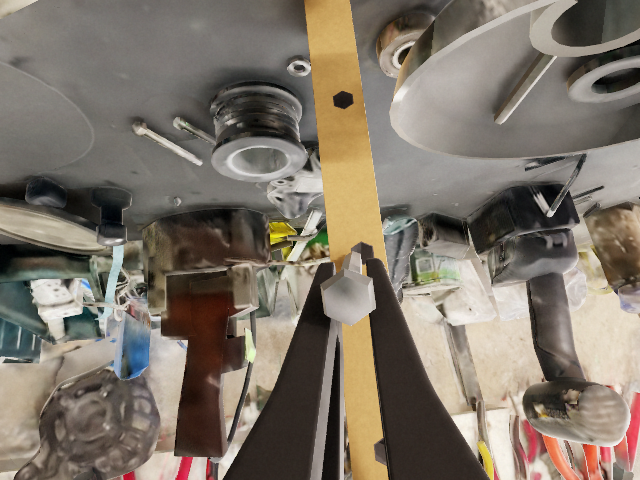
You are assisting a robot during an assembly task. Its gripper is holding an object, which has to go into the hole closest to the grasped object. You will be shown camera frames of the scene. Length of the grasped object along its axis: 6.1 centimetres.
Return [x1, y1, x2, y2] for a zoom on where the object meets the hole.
[290, 190, 400, 300]
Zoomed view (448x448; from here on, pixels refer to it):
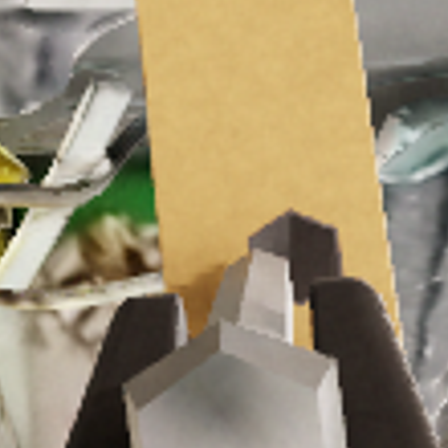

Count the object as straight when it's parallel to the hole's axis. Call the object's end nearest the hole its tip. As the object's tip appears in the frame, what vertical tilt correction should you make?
Tip tilted down

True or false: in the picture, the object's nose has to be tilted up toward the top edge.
False

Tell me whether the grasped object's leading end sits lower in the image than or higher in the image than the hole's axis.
lower

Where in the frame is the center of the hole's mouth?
(295, 257)

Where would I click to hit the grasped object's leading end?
(258, 281)

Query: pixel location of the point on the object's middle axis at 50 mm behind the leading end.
(241, 402)

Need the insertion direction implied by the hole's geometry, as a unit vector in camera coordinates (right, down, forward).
[0.10, 0.28, 0.95]

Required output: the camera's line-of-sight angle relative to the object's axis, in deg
7°

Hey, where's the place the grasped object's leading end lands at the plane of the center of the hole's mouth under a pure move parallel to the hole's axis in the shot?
(259, 286)
